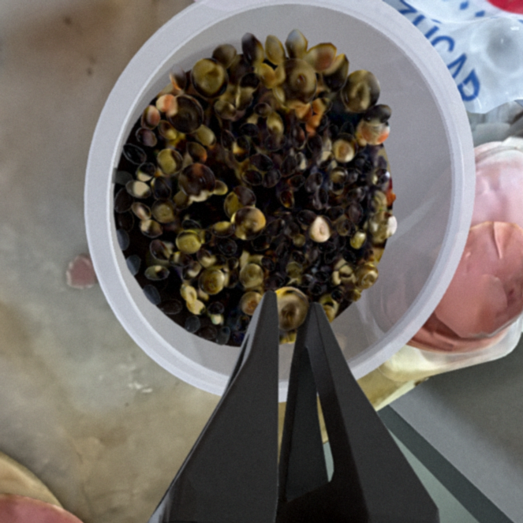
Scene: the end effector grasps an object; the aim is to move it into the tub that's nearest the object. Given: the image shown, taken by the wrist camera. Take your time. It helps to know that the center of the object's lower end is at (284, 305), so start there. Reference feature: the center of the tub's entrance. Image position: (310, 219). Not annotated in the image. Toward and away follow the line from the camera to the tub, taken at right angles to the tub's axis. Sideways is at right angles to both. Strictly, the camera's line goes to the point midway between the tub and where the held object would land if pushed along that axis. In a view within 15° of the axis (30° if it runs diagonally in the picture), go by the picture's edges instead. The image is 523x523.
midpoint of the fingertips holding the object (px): (288, 305)
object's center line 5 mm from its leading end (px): (289, 310)
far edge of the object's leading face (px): (300, 313)
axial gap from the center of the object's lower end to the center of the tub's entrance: 59.4 mm
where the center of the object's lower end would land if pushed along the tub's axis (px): (242, 265)
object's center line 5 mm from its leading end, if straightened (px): (289, 309)
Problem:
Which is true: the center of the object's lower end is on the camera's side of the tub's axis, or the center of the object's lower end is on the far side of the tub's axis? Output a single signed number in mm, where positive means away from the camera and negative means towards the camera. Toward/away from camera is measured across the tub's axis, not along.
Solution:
-18.4
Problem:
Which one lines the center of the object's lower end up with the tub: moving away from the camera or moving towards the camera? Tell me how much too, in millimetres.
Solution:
away, 18.4 mm
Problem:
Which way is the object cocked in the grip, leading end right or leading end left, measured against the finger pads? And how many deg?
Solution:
left, 10 degrees
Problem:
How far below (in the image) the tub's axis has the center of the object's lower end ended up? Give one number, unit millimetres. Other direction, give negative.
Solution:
+35.2
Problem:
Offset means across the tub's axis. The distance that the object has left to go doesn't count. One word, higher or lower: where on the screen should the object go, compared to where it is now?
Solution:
higher
